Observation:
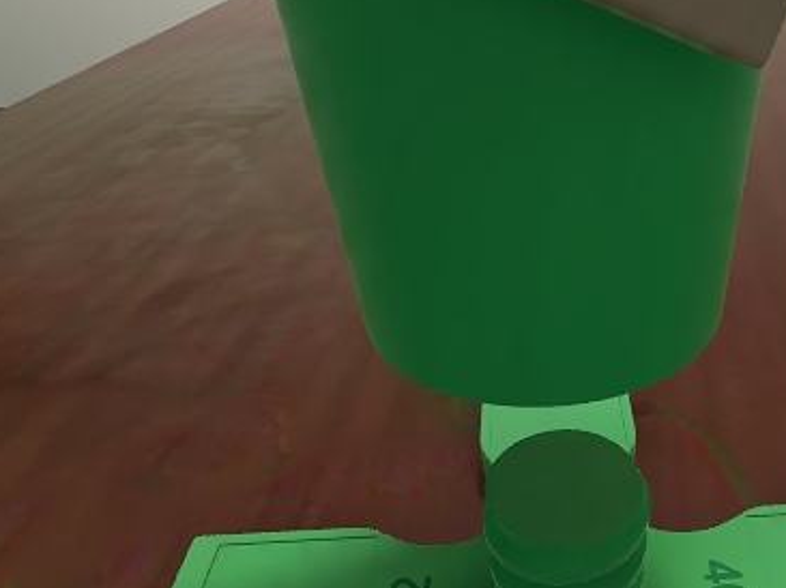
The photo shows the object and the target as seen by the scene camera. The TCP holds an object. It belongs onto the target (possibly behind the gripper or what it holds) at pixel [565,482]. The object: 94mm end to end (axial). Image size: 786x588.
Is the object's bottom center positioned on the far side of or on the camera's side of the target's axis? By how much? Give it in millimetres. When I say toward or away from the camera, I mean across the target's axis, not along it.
8.7 mm to the far side
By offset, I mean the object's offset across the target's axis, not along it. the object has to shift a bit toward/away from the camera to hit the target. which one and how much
toward, 8.7 mm
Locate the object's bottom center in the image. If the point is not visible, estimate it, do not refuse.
(544, 292)
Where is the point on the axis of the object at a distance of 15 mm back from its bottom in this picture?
(538, 165)
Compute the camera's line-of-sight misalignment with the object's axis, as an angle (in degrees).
59
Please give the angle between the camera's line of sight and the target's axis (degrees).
42
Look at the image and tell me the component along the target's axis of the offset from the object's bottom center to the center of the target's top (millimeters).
24.5
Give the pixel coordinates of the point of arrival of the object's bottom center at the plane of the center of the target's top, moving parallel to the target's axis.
(551, 438)
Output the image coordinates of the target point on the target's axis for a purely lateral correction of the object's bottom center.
(561, 333)
